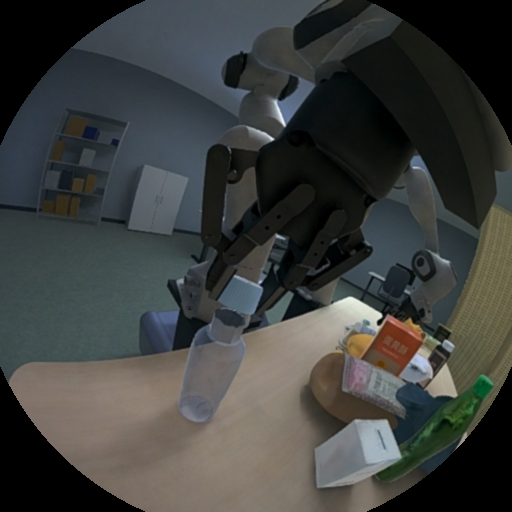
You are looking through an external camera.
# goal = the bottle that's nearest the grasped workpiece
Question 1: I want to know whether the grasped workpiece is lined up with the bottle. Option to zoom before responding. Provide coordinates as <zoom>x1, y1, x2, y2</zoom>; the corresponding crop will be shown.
<zoom>180, 260, 280, 360</zoom>
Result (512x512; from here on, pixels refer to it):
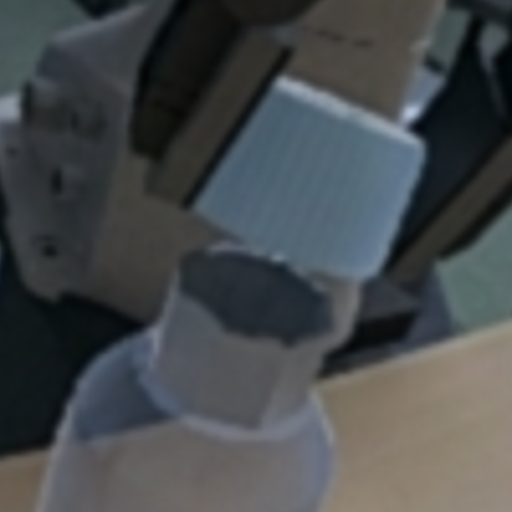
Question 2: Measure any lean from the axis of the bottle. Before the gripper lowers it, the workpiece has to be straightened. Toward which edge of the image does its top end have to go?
Left
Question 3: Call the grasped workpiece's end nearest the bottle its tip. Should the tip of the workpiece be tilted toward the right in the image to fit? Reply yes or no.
yes
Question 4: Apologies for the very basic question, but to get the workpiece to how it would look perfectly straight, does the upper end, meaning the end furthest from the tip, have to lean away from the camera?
No
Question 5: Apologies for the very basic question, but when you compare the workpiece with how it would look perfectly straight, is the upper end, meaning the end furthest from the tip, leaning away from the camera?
Yes
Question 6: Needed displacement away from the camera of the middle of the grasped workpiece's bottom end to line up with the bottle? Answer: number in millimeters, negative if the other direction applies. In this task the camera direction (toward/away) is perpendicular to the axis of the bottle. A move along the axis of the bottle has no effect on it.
1
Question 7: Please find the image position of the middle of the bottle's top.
[256, 292]
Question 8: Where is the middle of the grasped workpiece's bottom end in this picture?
[279, 232]
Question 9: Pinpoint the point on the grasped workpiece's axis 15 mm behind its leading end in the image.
[316, 146]
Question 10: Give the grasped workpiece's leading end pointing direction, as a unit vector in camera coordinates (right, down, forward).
[-0.40, 0.91, -0.07]
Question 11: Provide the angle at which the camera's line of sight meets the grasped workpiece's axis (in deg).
78
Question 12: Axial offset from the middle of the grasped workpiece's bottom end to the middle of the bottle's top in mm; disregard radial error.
13 mm
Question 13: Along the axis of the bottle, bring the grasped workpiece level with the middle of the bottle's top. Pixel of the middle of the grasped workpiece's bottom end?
[256, 294]
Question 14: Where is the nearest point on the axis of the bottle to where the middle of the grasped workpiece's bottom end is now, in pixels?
[280, 230]
